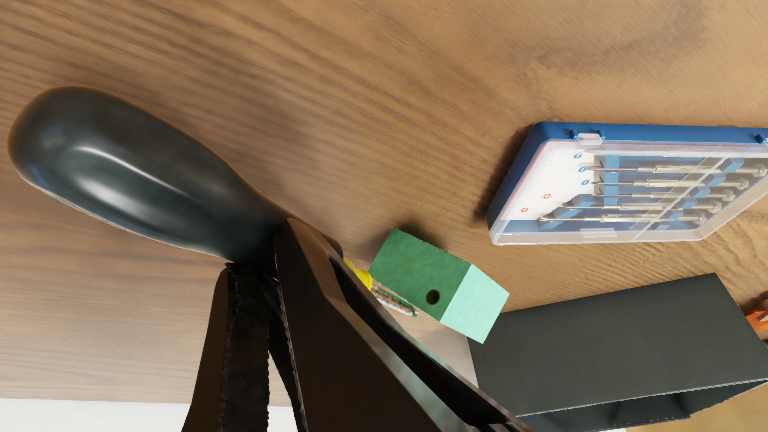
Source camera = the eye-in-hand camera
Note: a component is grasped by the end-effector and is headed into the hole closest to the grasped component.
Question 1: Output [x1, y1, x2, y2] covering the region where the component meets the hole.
[360, 290, 460, 390]
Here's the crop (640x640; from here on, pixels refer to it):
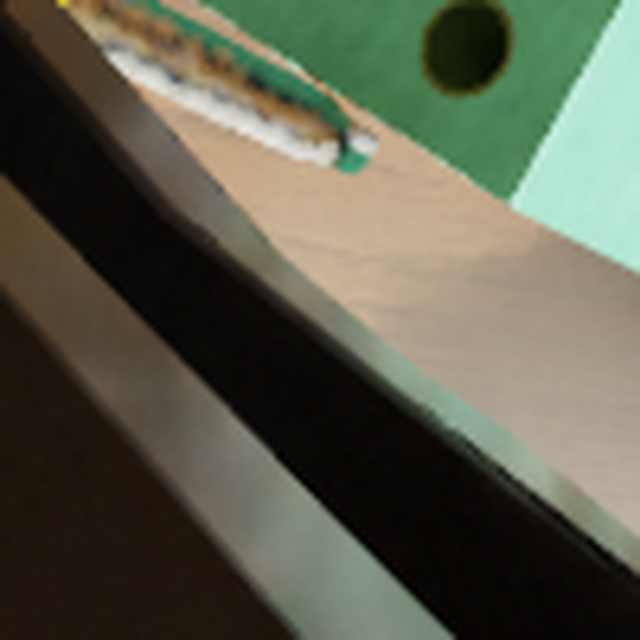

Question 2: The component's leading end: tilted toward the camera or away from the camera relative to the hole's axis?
Away

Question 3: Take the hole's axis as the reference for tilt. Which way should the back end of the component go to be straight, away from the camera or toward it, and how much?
Away from the camera, 7 degrees.
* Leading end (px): (369, 154)
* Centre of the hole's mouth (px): (466, 46)
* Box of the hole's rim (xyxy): [426, 1, 507, 91]
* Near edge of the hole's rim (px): (502, 64)
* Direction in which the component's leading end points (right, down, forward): [0.49, 0.40, 0.77]
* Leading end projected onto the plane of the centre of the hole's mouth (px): (432, 185)
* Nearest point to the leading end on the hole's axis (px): (405, 11)
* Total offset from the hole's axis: 10.2 mm
